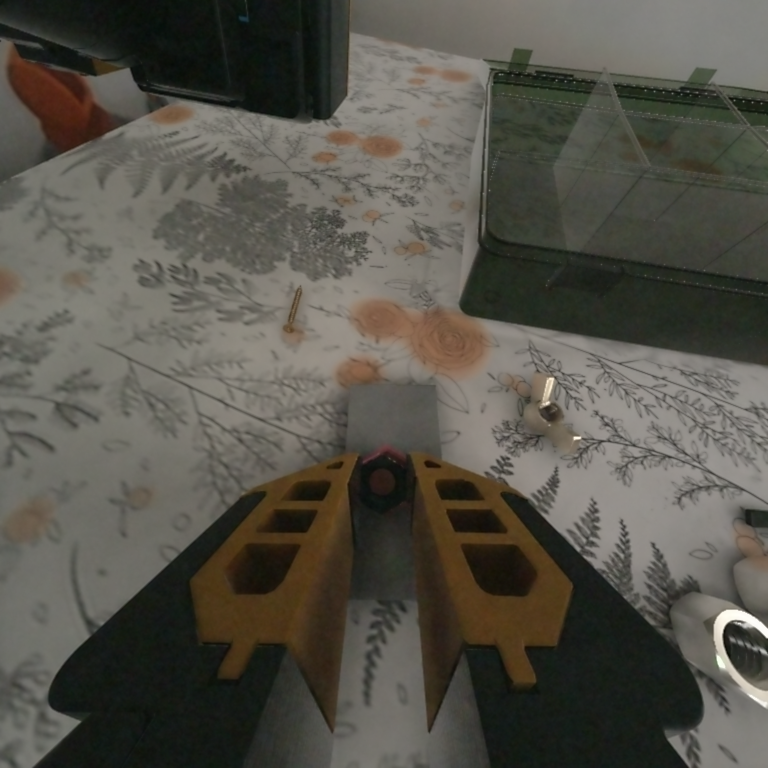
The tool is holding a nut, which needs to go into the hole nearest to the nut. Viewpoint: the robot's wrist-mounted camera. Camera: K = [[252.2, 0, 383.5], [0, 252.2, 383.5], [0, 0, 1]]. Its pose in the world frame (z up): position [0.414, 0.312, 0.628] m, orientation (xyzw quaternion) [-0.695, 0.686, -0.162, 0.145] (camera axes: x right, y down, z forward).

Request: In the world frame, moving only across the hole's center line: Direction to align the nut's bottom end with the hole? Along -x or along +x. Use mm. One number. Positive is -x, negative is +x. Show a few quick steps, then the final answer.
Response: Move right ≈ 1.9 mm, along [0.01, -1.00, 0.00]
Move toward the bottom of the picture ≈ -1.2 mm, along [-1.00, -0.01, 0.00]
x: 1.9 × 0.01 + -1.2 × -1.0 = 1.2 mm
=> -1.2
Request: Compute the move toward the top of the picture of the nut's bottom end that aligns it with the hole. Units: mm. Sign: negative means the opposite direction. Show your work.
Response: Leading end at [382, 480], hole at [386, 478]
Gap along the axis ≈ 4.6 mm
Pushed straight in, it lands at [382, 481]
Its miss has a component of 3.2 px toward the bottom of the picture
Scale that way ≈ 2.63 px/mm
Offset = 3.2 / 2.63 = 1.2 mm
=> 1.2
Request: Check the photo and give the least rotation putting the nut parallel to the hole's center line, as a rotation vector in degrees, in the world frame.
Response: [2, 10, 0]
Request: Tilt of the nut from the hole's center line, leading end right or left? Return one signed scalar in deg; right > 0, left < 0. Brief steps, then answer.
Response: Leading end at [382, 480]
10 mm back along its center line: [381, 483]
If it were straight, that would be at [383, 478]
The difference has a component of 1.1 px left
At about 2.85 px/mm, that's 1.1 / 2.85 = 0.4 mm
Its tail end leans asin(0.4 / 10) = 2° that way, so its leading end points right
=> 2
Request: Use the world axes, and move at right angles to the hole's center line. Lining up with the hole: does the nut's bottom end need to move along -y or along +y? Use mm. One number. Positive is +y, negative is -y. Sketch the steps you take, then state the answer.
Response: Move right ≈ 1.9 mm, along [0.01, -1.00, 0.00]
Move toward the bottom of the picture ≈ -1.2 mm, along [-1.00, -0.01, 0.00]
y: 1.9 × -1.0 + -1.2 × -0.01 = -1.9 mm
=> -1.9
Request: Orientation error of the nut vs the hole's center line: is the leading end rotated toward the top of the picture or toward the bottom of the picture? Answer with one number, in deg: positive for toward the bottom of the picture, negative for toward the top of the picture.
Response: -10
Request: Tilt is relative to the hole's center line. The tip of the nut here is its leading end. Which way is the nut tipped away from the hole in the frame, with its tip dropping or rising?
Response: rising
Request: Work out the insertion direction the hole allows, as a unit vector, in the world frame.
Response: [0.00, 0.00, -1.00]
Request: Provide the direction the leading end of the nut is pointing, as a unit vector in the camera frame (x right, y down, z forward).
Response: [0.01, 0.26, 0.96]
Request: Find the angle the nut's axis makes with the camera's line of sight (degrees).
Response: 6 deg
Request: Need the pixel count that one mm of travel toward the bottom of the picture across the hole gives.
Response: 2.6
